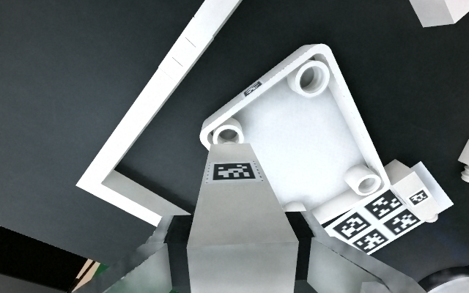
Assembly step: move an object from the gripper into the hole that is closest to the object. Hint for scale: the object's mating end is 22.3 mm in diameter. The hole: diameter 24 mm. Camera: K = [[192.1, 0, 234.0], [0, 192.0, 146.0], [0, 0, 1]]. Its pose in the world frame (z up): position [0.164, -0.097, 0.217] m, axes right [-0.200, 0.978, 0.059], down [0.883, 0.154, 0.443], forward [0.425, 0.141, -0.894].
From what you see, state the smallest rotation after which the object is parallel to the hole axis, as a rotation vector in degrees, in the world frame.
[-2, 10, 0]
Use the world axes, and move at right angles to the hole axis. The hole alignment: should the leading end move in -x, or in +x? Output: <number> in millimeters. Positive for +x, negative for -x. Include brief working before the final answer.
Move right ≈ -0.1 mm, along [-0.26, 0.97, 0.00]
Move away from the camera ≈ 1.8 mm, along [0.97, 0.26, 0.00]
x: -0.1 × -0.26 + 1.8 × 0.97 = 1.8 mm
=> +1.8
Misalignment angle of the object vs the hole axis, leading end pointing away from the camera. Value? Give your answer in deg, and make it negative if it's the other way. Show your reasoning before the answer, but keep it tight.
If it were straight, the object would be seen about 28° from end-on
It's seen about 18° from end-on
Its tail end leans 28 - 18 = 10° towards the camera, so its leading end points away from the camera
=> +10
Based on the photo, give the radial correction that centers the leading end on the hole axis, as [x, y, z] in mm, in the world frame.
[1.7, 0.4, 0.0]
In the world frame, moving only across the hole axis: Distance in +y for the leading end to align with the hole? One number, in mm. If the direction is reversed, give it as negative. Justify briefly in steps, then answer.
Move right ≈ -0.1 mm, along [-0.26, 0.97, 0.00]
Move away from the camera ≈ 1.8 mm, along [0.97, 0.26, 0.00]
y: -0.1 × 0.97 + 1.8 × 0.26 = 0.4 mm
=> +0.4
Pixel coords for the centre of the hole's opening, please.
x=228, y=139
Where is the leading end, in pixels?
x=229, y=151
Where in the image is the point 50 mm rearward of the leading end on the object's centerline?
x=232, y=175
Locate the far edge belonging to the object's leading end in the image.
x=230, y=162
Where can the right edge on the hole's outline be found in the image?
x=240, y=138
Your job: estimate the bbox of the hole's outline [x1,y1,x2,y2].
[217, 129, 239, 149]
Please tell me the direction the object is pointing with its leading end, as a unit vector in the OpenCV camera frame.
[-0.06, -0.28, 0.96]
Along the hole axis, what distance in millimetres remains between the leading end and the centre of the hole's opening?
Unclear from this far: probably 21 to 43 mm. A closer look would settle it.
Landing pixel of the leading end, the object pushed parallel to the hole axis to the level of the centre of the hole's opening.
x=228, y=138
